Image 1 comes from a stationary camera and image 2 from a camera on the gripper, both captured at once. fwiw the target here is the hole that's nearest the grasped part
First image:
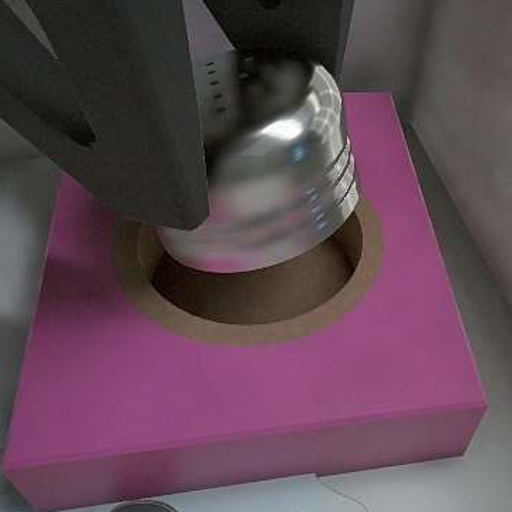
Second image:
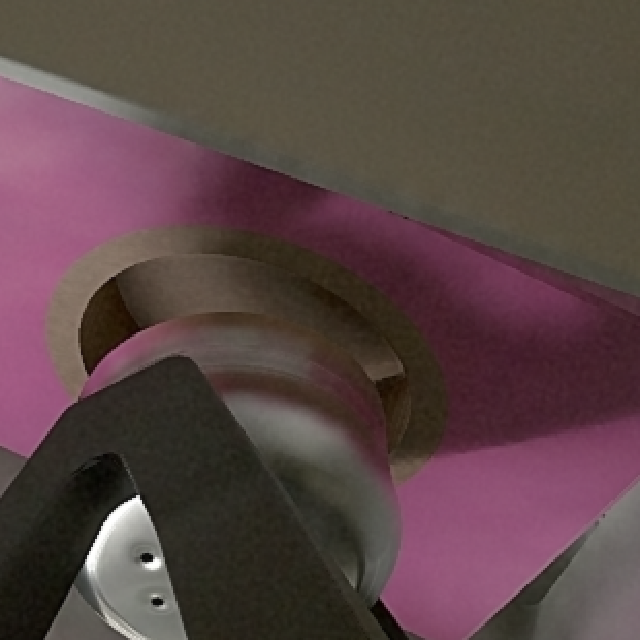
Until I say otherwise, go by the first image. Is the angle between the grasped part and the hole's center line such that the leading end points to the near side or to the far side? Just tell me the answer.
Near side
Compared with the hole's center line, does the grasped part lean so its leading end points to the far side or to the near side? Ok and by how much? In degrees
Near side, 10°
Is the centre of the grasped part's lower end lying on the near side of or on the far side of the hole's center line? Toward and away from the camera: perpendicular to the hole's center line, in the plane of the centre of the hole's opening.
Far side
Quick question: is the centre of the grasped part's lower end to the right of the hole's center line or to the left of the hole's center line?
Right
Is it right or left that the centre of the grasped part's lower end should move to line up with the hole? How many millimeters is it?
Left, 1.5 mm
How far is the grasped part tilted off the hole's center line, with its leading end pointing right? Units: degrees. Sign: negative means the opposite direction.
15
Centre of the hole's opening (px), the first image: x=254, y=234
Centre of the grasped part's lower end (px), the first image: x=261, y=201
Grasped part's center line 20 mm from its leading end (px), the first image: x=218, y=91
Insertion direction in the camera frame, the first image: [-0.15, 0.65, 0.75]
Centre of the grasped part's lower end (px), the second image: x=228, y=435
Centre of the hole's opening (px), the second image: x=240, y=378
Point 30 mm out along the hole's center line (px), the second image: x=161, y=601
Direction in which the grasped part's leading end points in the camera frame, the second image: [0.08, -0.64, 0.77]
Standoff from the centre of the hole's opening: 6.7 mm
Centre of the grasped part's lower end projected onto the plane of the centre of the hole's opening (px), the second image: x=244, y=389
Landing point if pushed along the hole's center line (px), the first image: x=263, y=229
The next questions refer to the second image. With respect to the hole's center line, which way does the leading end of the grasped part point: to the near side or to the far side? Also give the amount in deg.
Far side, 14°
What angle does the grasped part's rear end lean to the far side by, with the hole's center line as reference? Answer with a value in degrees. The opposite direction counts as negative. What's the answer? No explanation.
-14
